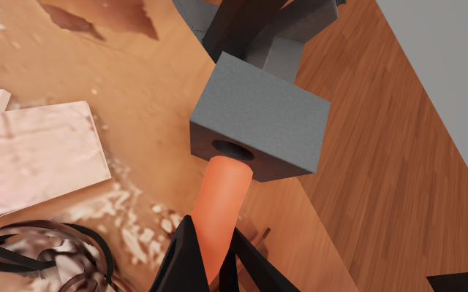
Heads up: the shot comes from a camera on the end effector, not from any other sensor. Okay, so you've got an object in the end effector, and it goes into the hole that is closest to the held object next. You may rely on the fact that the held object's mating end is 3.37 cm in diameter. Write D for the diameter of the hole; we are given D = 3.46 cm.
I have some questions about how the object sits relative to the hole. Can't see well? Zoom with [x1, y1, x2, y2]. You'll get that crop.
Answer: [150, 120, 320, 290]
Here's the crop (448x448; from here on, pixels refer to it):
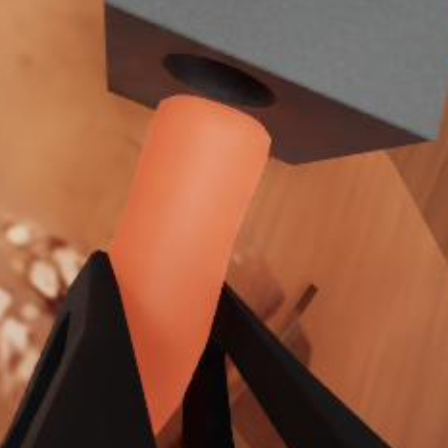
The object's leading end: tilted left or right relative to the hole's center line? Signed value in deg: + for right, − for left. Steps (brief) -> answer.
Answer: Leading end at [217, 115]
50 mm back along its center line: [154, 299]
If it were straight, that would be at [149, 297]
The difference has a component of 4.6 px right
At about 3.98 px/mm, that's 4.6 / 3.98 = 1.2 mm
Its tail end leans asin(1.2 / 50) = 1° that way, so its leading end points left
=> -1
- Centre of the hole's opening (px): [218, 82]
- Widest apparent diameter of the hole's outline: 122 px
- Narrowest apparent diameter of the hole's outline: 35 px
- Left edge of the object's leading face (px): [165, 96]
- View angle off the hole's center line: 73°
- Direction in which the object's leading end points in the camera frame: [0.32, -0.90, 0.31]
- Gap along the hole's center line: 8.7 mm
